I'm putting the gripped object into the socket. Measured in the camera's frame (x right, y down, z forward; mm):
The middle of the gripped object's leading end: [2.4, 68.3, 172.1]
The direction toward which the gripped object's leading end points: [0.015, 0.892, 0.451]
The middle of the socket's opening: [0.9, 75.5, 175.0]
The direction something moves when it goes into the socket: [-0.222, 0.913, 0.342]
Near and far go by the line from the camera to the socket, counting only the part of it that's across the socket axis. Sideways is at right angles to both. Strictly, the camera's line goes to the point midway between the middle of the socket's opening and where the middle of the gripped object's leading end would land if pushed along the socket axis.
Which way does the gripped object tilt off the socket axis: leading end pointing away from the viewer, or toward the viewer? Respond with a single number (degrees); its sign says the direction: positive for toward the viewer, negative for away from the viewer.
-9

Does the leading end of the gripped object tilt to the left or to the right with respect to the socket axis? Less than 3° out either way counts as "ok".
Right

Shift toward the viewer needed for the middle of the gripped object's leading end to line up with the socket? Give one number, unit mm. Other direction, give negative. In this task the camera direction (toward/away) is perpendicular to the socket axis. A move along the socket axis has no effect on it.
-0.2

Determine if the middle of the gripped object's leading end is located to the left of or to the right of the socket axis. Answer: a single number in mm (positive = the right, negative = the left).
-0.1
